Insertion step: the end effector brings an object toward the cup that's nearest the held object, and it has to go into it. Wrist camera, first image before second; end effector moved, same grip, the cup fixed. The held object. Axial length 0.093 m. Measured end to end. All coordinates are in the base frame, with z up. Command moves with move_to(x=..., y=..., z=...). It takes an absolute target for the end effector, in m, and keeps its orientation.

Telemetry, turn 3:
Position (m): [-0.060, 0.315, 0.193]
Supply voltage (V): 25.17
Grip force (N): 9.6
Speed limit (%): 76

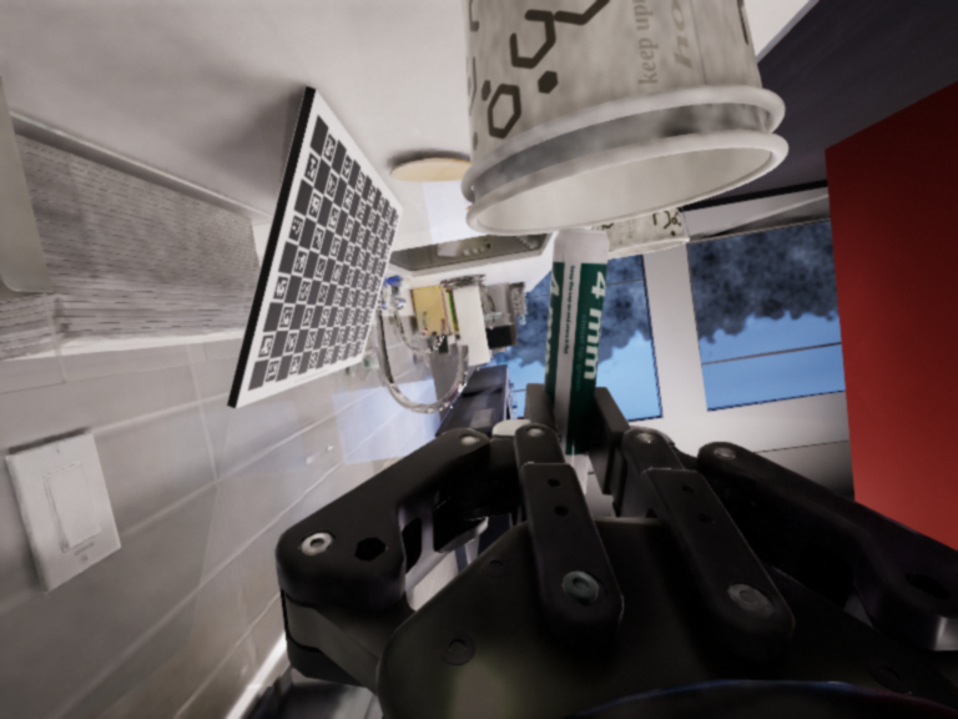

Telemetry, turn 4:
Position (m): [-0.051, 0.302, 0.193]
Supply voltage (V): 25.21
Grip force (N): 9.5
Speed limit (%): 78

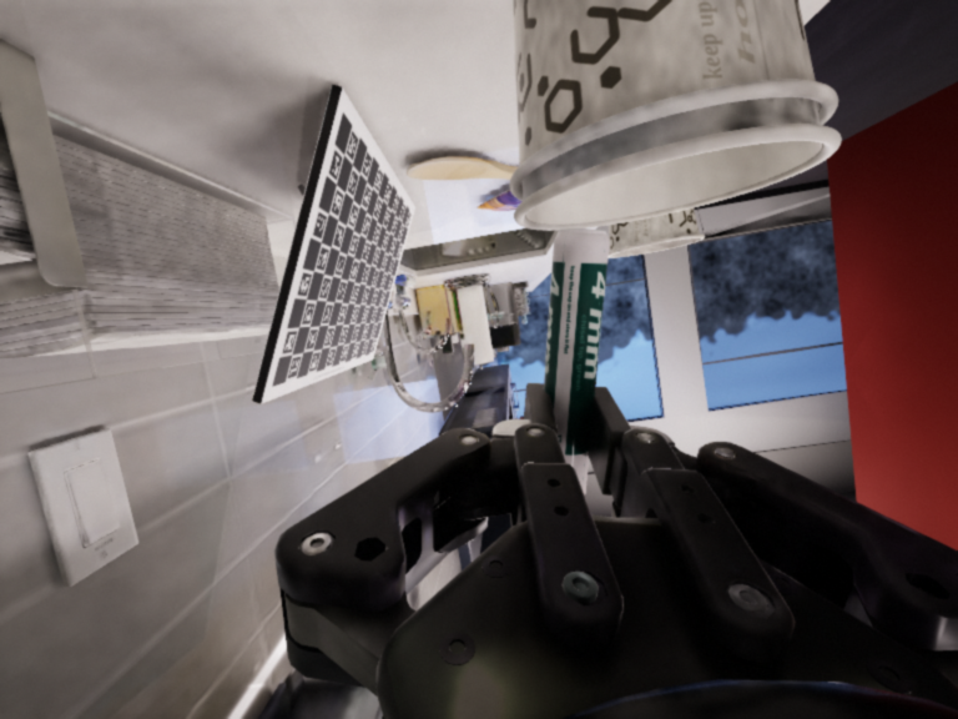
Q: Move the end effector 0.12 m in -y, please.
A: move_to(x=-0.051, y=0.182, z=0.193)
